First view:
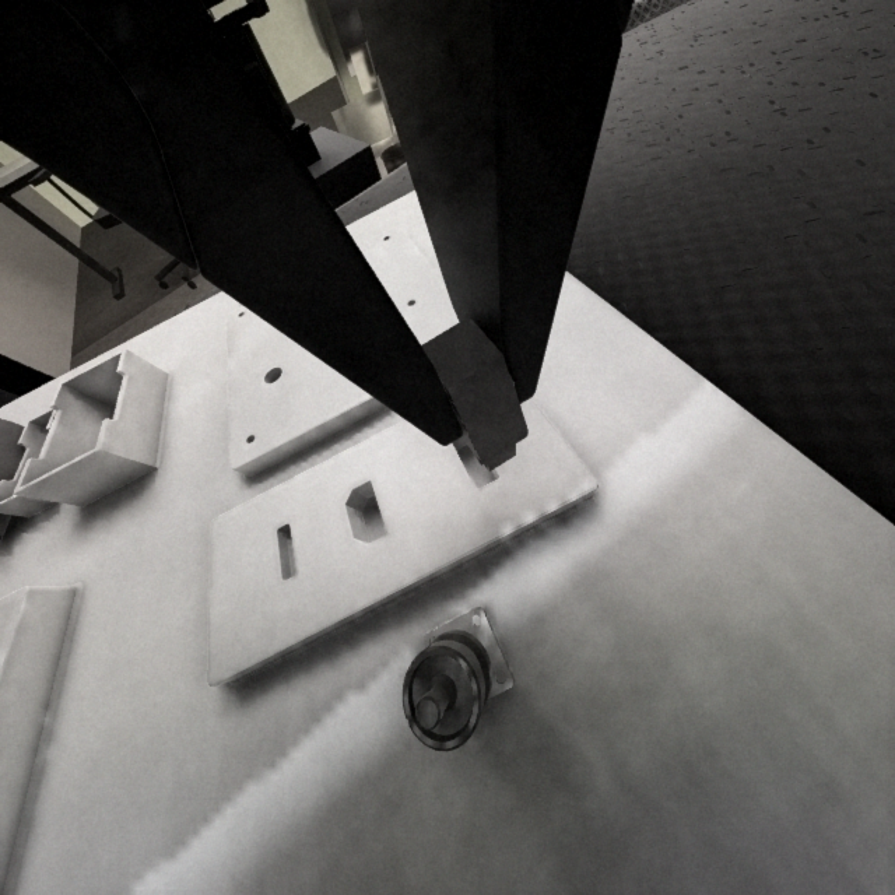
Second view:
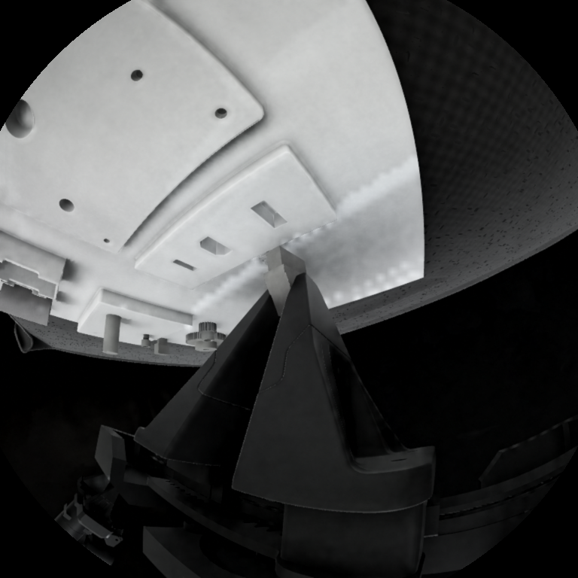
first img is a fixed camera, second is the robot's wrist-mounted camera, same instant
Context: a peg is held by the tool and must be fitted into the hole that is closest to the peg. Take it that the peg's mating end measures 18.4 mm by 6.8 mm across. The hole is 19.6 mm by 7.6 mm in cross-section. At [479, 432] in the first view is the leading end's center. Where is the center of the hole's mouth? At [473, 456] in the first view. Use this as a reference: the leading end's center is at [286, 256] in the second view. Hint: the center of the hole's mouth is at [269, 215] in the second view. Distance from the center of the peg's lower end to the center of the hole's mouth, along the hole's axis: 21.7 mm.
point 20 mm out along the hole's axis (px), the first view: [460, 423]
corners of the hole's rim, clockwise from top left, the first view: [449, 437], [470, 427], [500, 477], [476, 489]
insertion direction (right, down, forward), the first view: [0.23, 0.43, 0.88]
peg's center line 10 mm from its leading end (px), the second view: [289, 277]
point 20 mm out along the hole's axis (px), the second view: [273, 250]
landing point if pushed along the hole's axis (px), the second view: [280, 219]
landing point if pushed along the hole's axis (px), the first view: [488, 467]
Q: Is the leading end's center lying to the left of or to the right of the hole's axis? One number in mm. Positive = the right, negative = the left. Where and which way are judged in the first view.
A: +3.5
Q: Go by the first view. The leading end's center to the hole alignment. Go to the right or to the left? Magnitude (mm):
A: left, 3.5 mm
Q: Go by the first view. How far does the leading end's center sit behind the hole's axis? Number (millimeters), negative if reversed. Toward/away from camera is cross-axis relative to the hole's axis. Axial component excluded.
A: -4.8
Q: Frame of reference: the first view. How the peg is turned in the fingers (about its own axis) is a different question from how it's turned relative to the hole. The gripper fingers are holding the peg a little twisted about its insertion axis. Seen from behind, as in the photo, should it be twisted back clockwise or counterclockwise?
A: Clockwise
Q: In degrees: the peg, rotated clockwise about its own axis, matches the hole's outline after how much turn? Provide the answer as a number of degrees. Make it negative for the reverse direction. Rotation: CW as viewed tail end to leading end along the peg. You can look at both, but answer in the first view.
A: +5
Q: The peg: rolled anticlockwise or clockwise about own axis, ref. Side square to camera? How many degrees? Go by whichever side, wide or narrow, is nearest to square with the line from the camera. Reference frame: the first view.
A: anticlockwise, 19°
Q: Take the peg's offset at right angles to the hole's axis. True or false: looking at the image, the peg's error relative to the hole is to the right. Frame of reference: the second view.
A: True
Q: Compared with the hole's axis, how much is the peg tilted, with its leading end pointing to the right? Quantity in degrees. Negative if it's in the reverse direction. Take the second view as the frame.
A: 0
